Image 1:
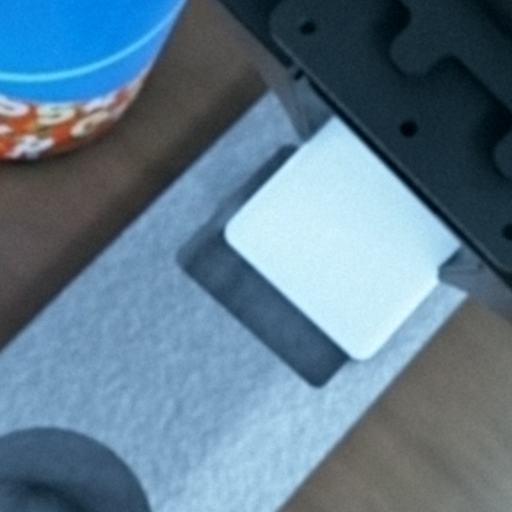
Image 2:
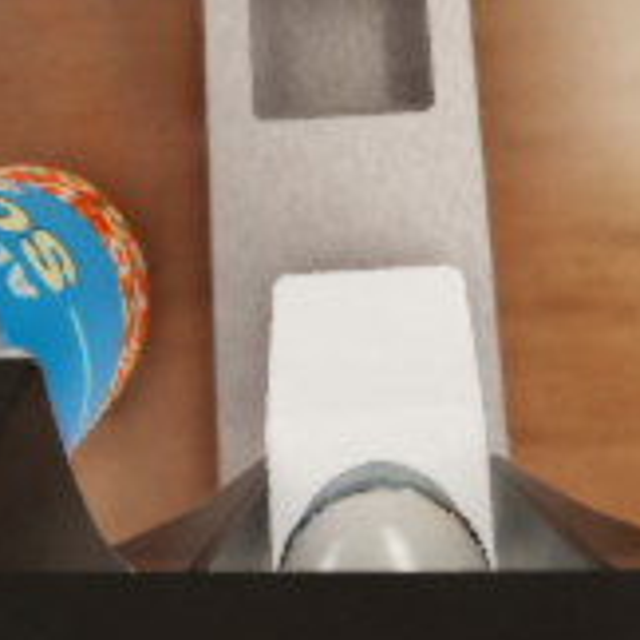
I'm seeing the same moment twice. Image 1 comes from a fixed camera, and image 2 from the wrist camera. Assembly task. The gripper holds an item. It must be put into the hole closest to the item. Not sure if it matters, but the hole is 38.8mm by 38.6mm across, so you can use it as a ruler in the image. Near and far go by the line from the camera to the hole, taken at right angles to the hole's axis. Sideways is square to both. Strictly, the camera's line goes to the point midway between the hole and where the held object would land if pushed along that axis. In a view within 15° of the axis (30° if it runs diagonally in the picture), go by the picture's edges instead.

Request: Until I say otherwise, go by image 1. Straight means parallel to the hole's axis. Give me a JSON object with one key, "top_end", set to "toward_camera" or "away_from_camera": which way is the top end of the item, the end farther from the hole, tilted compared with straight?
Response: {"top_end": "toward_camera"}
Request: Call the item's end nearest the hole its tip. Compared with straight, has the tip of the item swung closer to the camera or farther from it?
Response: farther
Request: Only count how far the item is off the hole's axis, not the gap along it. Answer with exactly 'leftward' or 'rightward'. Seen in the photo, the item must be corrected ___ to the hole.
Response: leftward
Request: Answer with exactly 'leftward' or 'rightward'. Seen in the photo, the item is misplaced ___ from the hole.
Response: rightward
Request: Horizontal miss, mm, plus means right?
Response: 4 mm
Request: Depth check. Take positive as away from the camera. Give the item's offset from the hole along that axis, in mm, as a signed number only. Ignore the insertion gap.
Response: +9
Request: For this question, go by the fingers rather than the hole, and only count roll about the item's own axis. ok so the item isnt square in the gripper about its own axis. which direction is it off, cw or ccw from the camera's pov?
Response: ccw
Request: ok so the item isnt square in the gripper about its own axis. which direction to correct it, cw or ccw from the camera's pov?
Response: cw
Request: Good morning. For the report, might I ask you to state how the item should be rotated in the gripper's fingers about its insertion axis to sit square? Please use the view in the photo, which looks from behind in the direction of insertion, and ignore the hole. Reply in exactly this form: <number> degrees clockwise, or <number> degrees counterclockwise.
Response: 3 degrees clockwise
